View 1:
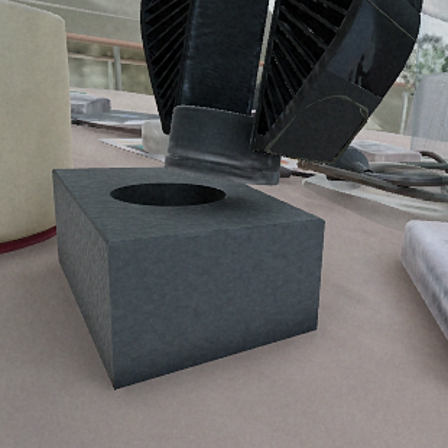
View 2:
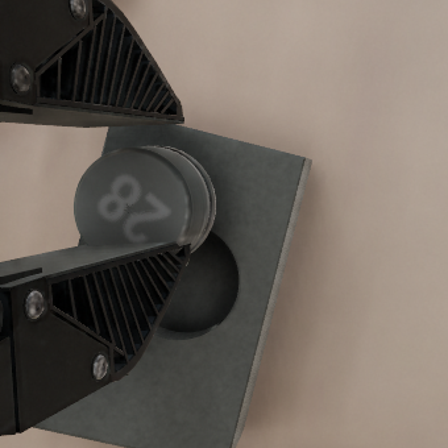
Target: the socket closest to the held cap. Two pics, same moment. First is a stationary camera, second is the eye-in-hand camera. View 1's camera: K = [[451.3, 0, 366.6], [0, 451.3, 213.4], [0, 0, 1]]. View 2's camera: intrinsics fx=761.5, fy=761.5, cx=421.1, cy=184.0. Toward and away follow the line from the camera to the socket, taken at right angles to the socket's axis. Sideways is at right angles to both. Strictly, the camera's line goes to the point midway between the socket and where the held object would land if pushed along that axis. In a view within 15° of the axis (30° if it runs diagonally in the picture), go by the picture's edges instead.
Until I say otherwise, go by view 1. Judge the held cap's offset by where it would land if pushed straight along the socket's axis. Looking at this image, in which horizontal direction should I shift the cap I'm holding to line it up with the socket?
To the left.

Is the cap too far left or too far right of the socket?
right

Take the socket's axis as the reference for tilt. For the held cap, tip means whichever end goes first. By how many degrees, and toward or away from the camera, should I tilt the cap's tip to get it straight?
6 degrees, away from the camera.

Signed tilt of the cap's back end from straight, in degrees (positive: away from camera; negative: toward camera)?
+6°

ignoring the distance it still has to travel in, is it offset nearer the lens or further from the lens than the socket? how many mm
nearer the lens, 16.0 mm

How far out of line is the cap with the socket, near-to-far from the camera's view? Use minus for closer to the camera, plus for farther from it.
-16.0 mm
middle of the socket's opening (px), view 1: (170, 193)
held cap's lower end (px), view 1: (223, 177)
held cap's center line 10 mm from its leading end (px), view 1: (228, 141)
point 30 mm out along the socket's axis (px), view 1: (169, 92)
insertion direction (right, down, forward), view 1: [-0.09, 0.97, 0.24]
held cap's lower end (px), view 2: (159, 204)
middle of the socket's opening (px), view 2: (179, 281)
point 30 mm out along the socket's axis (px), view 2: (149, 298)
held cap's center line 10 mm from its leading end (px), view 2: (143, 206)
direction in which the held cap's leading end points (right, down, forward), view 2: [0.07, -0.03, 1.00]
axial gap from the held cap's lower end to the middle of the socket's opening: 8.5 mm
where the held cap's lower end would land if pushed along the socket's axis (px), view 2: (167, 203)
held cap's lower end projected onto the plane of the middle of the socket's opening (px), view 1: (223, 206)

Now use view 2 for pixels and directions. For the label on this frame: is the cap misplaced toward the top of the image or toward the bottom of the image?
Top
